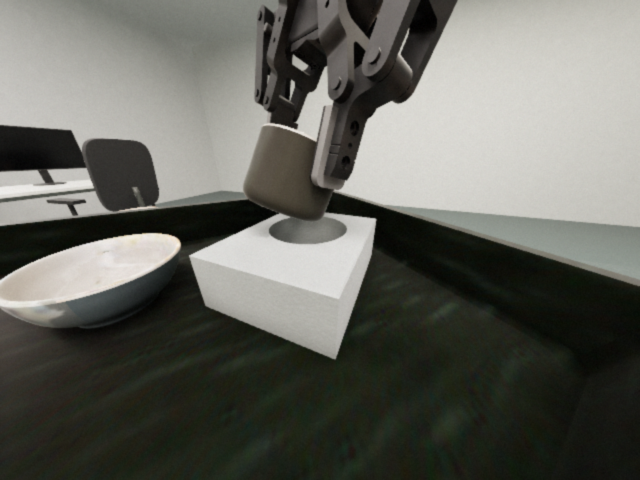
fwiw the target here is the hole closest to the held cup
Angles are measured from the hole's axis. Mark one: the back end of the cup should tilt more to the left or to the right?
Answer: left
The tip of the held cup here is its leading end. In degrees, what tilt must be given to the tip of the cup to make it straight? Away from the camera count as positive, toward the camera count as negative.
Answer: +11°
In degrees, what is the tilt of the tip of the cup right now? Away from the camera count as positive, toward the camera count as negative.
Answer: -11°
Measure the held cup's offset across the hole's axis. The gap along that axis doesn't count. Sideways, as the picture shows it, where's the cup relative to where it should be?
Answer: Too far left
